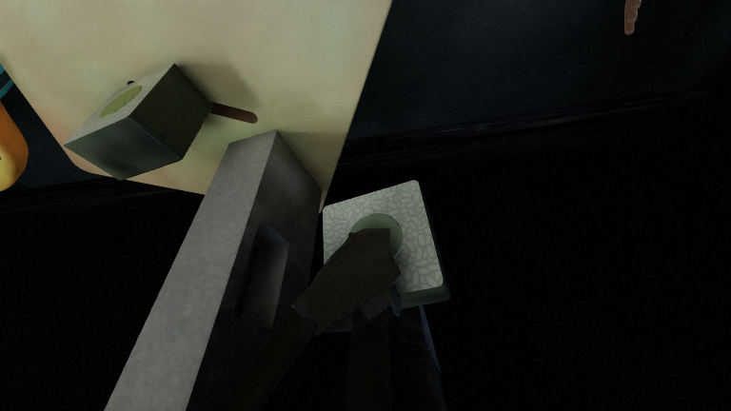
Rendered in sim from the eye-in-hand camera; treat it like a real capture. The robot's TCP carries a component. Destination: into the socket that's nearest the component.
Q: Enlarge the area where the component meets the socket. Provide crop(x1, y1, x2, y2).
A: crop(180, 101, 490, 411)
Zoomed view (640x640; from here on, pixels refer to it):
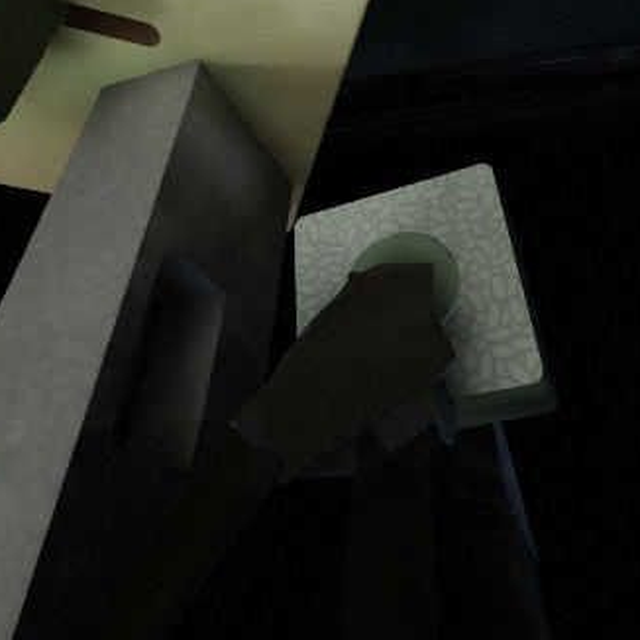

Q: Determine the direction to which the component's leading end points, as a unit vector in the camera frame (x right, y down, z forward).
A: [-0.93, 0.27, 0.24]

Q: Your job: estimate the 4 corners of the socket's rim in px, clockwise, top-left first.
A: (166, 242), (227, 295), (190, 472), (107, 439)

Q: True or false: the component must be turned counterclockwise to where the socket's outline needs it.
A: False

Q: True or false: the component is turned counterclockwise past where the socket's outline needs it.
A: True

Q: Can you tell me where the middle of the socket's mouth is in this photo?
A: (178, 354)

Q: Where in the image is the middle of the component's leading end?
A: (322, 332)

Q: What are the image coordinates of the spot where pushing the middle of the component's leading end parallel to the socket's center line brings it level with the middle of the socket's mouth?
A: (176, 353)

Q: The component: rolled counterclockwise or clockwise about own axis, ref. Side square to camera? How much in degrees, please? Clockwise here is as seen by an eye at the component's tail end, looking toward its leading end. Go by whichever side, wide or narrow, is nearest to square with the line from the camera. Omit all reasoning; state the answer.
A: Clockwise, 23°

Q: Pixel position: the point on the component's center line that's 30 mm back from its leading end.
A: (483, 294)

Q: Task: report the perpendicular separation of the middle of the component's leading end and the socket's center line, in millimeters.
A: 0.6 mm
